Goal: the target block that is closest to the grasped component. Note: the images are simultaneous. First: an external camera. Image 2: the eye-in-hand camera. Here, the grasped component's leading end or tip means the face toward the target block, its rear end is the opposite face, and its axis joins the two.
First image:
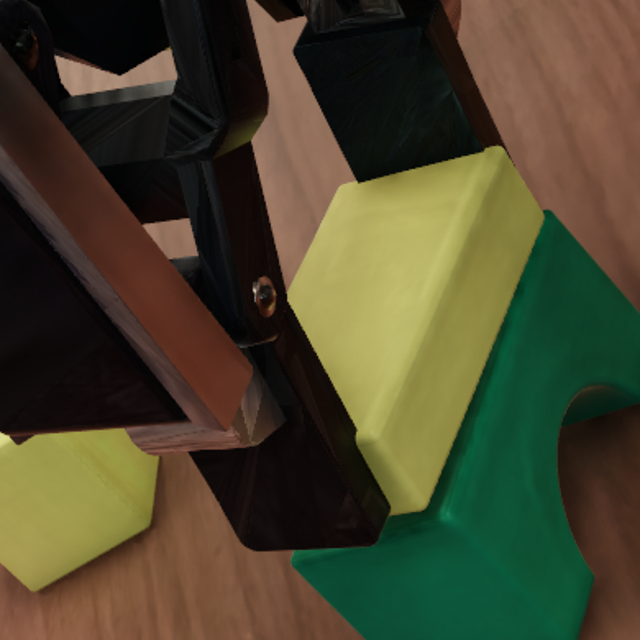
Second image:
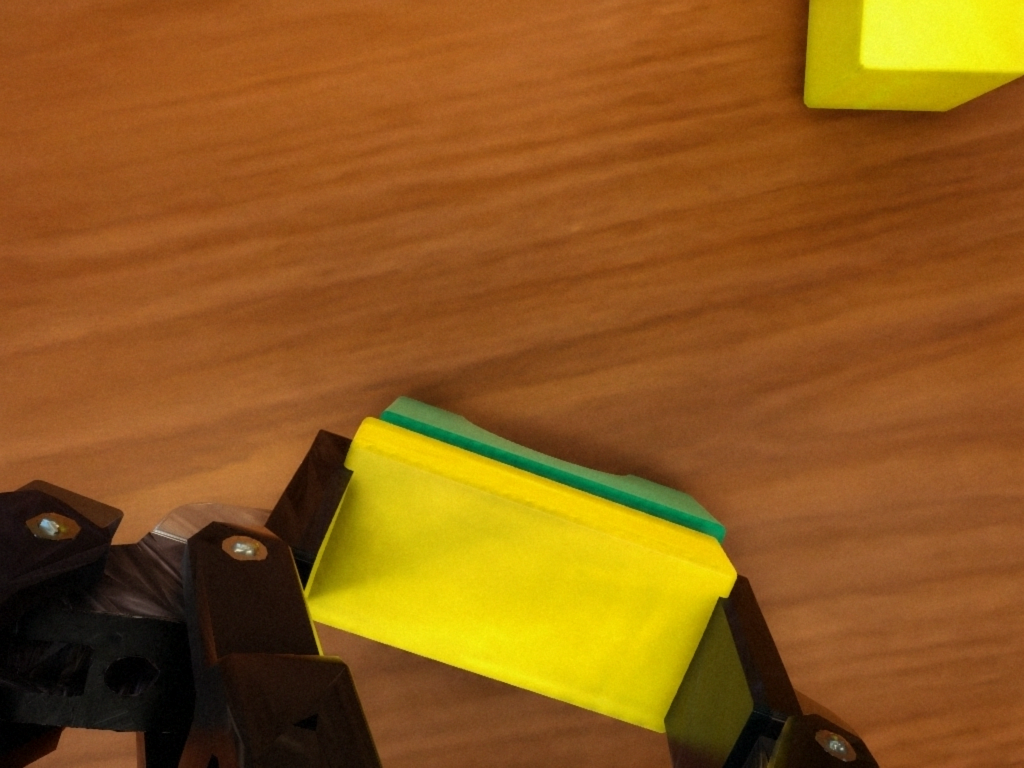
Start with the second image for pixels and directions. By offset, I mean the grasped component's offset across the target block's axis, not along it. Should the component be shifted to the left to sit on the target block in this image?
No

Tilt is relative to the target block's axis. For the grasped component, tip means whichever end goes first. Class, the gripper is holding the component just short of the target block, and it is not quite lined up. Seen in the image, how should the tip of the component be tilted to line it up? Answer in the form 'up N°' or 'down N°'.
down 8°
